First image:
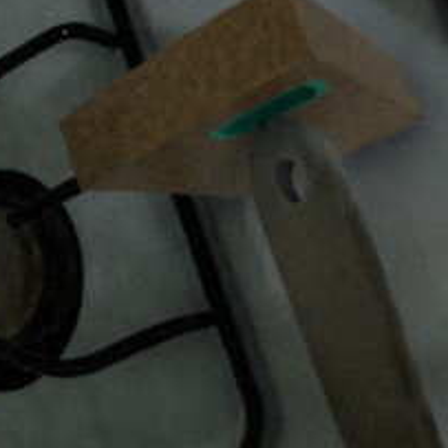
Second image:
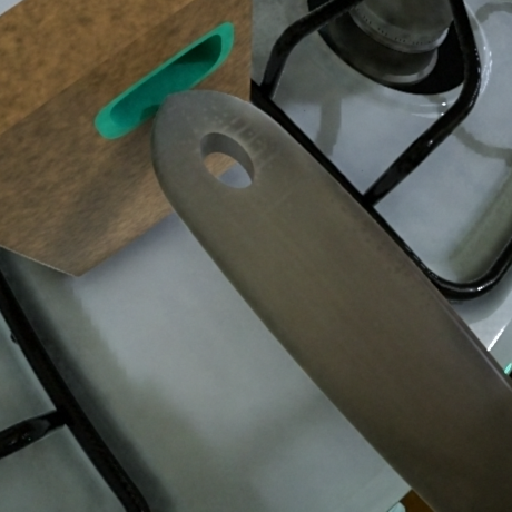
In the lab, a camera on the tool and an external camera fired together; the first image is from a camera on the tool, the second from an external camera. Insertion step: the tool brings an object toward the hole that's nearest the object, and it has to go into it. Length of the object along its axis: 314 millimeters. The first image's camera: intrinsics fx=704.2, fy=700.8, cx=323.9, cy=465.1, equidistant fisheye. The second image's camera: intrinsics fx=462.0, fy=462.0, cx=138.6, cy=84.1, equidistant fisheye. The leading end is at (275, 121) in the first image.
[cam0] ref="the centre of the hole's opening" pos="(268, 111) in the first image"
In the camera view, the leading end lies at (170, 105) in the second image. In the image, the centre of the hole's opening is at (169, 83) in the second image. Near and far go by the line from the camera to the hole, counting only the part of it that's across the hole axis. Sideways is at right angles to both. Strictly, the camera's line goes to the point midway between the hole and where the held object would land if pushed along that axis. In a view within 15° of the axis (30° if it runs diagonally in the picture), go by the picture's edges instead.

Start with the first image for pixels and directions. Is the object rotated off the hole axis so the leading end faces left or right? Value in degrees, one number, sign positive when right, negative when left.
0
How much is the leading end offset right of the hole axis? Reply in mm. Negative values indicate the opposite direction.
0.5
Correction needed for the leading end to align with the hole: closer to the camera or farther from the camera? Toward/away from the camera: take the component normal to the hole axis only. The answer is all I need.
closer
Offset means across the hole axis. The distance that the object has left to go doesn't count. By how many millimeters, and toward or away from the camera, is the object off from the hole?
5.0 mm away from the camera.
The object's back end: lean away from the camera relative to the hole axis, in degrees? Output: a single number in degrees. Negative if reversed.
-1
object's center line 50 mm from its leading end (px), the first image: (346, 314)
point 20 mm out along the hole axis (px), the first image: (298, 187)
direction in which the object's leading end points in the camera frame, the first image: [-0.33, -0.93, -0.14]
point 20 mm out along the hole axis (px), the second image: (243, 164)
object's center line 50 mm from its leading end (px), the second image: (359, 318)
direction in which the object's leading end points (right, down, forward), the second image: [-0.56, -0.64, 0.53]
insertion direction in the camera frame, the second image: [-0.56, -0.65, 0.51]
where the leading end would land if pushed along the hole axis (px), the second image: (166, 100)
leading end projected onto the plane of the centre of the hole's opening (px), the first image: (273, 117)
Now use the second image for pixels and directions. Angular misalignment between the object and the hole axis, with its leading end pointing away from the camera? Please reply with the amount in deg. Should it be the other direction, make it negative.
1
